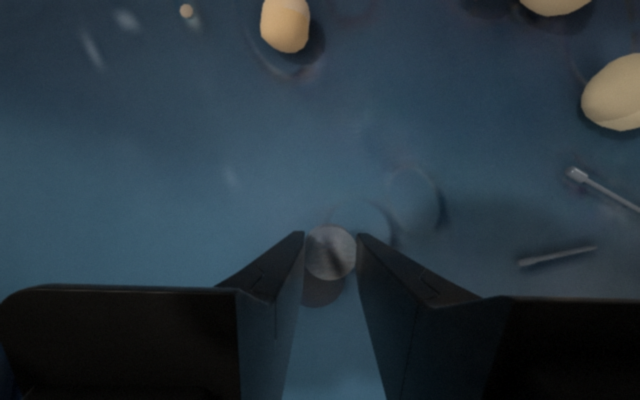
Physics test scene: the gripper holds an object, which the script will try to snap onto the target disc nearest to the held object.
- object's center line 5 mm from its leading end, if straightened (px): x=329, y=252
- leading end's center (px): x=329, y=249
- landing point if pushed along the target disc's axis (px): x=325, y=233
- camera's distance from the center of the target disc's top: 15.1 cm
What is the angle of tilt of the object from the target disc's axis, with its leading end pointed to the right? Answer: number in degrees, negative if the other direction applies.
0
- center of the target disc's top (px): x=314, y=278
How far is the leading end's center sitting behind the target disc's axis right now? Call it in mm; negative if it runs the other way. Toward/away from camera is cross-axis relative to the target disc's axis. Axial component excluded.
-21.5
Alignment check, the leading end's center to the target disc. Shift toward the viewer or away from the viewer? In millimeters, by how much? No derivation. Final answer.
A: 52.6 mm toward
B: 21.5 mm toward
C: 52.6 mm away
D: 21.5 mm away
D
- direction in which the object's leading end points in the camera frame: [-0.04, -0.12, 0.99]
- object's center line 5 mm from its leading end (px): x=330, y=253
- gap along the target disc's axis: 30.2 mm
